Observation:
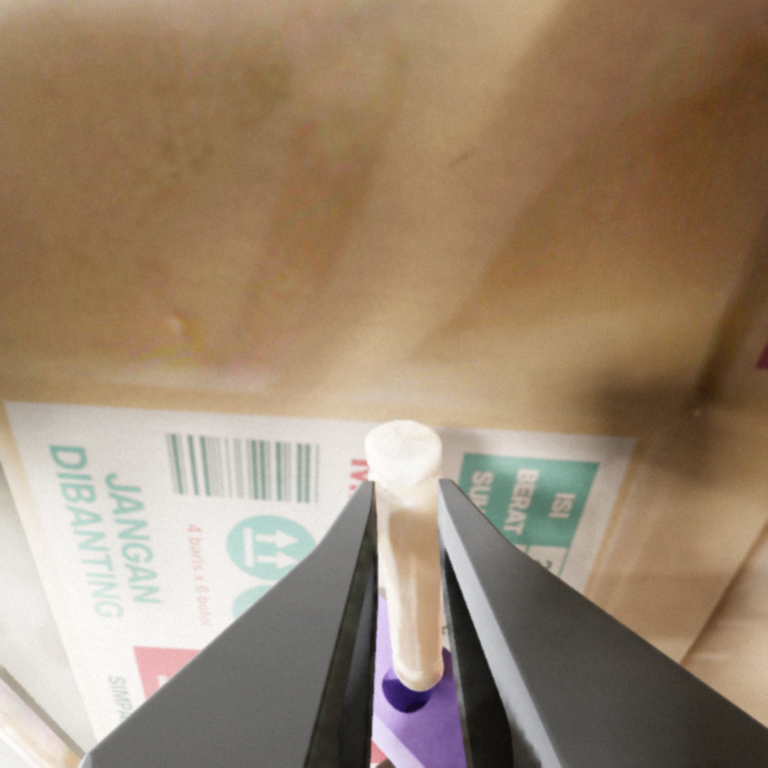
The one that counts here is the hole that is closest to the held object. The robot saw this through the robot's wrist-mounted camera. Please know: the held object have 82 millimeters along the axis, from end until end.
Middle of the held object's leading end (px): (418, 666)
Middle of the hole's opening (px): (407, 684)
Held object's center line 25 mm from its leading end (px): (414, 611)
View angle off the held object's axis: 32°
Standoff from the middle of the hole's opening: 1.5 mm
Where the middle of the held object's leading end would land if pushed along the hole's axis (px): (419, 669)
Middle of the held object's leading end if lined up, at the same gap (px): (406, 682)
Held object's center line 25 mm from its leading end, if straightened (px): (401, 612)

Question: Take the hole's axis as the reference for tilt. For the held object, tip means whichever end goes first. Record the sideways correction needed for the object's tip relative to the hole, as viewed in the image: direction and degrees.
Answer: Right, 8°

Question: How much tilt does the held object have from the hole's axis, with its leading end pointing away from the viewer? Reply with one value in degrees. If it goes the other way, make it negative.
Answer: 2

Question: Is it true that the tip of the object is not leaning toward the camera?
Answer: Yes

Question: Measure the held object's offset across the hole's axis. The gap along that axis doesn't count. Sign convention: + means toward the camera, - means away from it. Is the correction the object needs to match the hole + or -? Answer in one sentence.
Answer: The correction is +.

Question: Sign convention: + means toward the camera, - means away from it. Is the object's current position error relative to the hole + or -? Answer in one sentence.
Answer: The error is -.
